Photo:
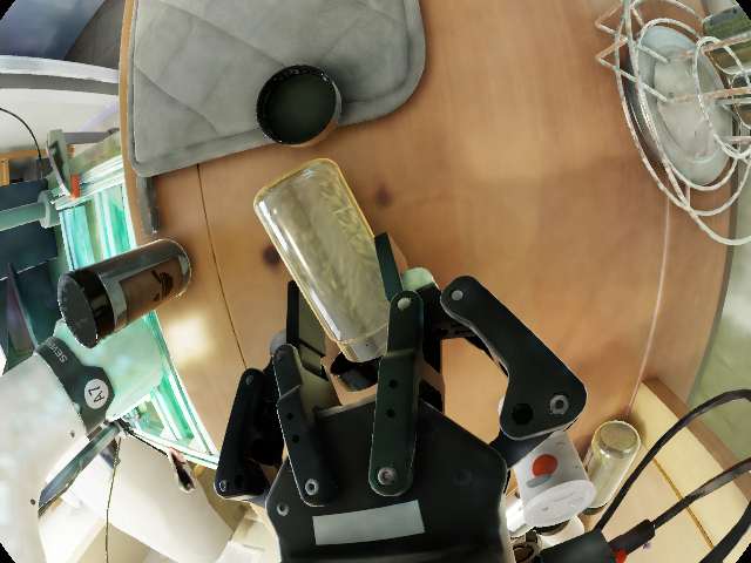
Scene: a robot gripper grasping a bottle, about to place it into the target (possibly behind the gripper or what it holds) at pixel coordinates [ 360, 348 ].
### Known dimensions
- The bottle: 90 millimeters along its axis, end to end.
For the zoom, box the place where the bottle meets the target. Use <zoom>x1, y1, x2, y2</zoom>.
<zoom>230, 180, 500, 450</zoom>
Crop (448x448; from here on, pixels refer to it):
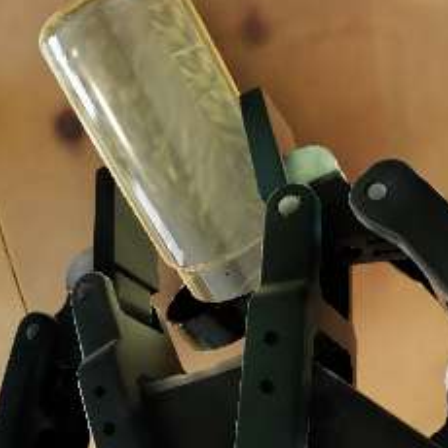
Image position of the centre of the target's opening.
[215, 280]
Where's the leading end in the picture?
[247, 260]
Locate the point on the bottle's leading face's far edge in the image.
[231, 241]
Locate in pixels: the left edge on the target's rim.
[167, 316]
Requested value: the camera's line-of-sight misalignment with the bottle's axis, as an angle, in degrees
65
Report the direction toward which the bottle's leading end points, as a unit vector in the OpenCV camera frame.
[0.45, 0.85, 0.27]
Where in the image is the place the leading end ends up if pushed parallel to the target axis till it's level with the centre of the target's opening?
[255, 271]
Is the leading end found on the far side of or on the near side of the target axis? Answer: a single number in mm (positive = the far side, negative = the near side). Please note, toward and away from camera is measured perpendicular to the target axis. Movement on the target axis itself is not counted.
-16.9
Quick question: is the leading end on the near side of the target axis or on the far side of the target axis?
Near side
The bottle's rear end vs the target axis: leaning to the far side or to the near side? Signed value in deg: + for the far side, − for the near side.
-6
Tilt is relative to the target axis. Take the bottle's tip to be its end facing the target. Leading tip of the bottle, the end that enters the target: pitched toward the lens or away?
Away
